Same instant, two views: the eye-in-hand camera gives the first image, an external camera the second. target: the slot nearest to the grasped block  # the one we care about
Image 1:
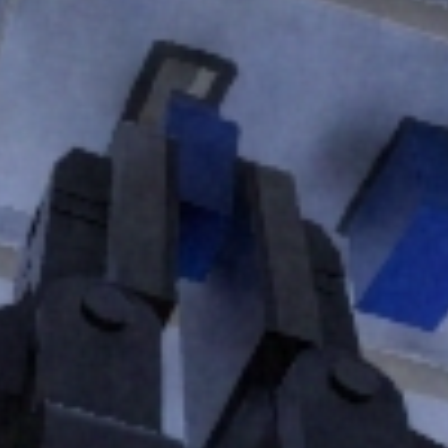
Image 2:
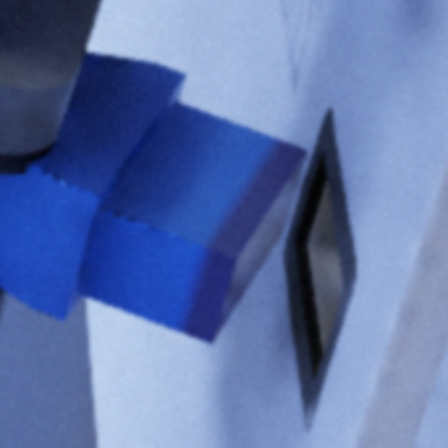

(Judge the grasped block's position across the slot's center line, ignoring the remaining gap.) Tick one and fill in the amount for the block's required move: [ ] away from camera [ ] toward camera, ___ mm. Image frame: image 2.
Away from camera, 3.0 mm
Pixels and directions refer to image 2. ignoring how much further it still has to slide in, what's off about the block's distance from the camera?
it's too close
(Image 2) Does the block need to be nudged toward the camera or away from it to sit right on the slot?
Away from it
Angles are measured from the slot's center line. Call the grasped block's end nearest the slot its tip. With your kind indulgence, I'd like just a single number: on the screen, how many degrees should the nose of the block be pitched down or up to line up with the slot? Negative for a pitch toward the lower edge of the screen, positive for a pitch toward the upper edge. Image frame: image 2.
+8°
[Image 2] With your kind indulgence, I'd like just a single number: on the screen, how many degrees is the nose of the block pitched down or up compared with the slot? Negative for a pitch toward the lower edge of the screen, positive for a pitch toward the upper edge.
-8°
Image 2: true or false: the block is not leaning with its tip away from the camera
true
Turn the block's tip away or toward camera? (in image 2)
away
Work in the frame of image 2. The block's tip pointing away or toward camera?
toward
